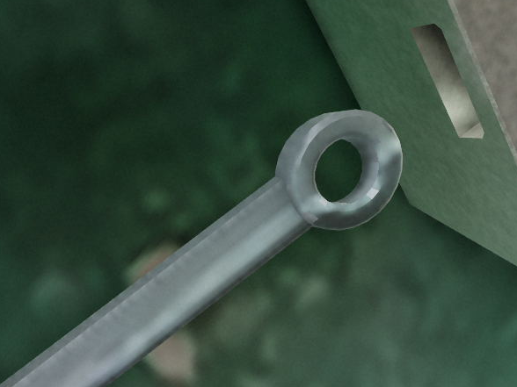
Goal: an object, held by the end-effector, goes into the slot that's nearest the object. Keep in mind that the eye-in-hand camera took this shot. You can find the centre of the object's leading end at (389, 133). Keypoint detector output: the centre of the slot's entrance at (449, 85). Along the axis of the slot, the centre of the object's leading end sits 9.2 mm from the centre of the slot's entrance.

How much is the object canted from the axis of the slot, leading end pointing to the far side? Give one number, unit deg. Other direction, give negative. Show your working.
If it were straight, the object would be seen about 72° from end-on
It's seen about 73° from end-on
Its rear end leans 73 - 72 = 1° to the far side, so its leading end points to the near side
Answer: -1
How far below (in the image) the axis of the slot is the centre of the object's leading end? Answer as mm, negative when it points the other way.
+0.5
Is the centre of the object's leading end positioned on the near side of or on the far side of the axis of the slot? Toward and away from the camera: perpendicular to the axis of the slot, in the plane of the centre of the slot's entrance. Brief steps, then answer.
Leading end at (389, 133), slot at (449, 85)
Gap along the axis ≈ 9.2 mm
Pushed straight in, it lands at (439, 96)
Its miss has a component of 15.5 px to the far side
Scale that way ≈ 2.77 px/mm
Offset = 15.5 / 2.77 = 5.6 mm
Answer: Far side
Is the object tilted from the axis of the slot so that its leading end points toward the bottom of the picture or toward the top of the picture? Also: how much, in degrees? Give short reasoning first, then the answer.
Leading end at (389, 133)
50 mm back along its center line: (116, 340)
If it were straight, that would be at (113, 336)
The difference has a component of 5.2 px toward the bottom of the picture
At about 6.93 px/mm, that's 5.2 / 6.93 = 0.8 mm
Its rear end leans asin(0.8 / 50) = 1° that way, so its leading end points toward the top of the picture
Answer: 1 degree up
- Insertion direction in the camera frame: [0.81, -0.59, 0.05]
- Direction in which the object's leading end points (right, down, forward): [0.80, -0.60, 0.02]
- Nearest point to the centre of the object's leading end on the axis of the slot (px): (397, 123)
